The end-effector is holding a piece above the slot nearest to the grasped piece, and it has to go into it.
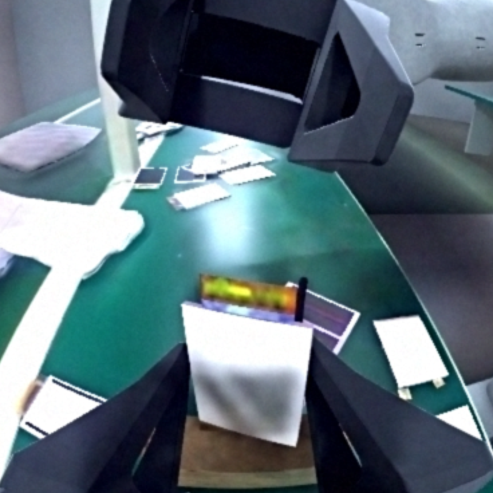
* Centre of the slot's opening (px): (248, 427)
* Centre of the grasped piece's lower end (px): (246, 432)
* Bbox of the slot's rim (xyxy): [199, 421, 298, 430]
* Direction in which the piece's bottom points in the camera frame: [0.02, 0.95, 0.31]
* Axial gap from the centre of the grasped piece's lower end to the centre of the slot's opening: 8.2 mm
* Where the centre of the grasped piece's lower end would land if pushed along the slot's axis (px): (246, 438)

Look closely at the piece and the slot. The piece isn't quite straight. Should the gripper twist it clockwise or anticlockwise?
anticlockwise

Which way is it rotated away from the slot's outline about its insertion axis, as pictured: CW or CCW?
CW

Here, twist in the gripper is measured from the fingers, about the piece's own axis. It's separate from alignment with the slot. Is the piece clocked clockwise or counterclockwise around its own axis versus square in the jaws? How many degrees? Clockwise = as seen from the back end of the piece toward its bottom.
Clockwise, 21.0°

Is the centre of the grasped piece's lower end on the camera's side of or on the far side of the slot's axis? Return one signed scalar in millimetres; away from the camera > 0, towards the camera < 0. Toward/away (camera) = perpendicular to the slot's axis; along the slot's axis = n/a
-5.6

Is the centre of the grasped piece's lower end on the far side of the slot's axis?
No

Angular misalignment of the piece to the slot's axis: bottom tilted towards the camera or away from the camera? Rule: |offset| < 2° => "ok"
Towards
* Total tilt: 15.5°
